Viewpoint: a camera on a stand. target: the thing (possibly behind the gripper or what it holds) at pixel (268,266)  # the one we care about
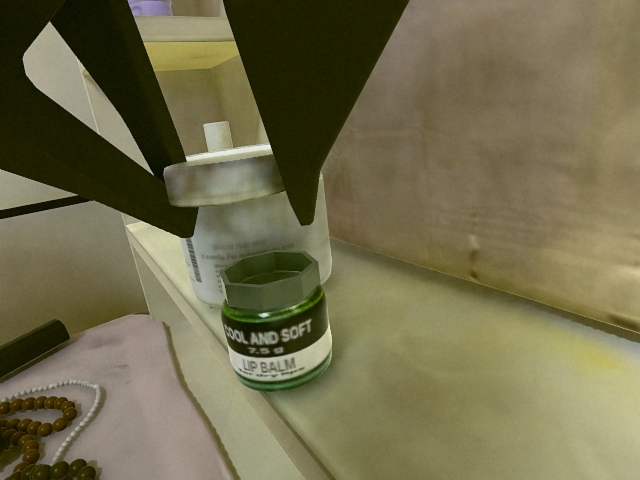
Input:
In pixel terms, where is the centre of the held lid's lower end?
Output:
(235, 193)

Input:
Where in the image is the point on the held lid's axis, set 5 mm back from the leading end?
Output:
(231, 174)

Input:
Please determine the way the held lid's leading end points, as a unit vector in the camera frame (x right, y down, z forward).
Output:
[0.12, 0.95, 0.28]

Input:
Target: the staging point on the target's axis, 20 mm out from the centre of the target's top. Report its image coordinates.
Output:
(256, 195)

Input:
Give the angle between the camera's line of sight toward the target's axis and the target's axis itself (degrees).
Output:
70°

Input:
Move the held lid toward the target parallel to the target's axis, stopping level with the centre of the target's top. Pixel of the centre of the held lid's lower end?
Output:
(248, 268)

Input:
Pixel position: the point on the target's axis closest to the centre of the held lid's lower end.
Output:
(255, 191)

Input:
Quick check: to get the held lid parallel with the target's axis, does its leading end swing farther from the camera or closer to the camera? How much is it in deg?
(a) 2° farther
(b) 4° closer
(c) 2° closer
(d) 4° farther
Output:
a

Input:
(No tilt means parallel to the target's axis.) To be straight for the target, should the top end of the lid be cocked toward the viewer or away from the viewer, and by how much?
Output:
Toward the viewer, 2°

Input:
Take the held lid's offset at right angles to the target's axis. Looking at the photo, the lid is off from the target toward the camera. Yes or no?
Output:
No
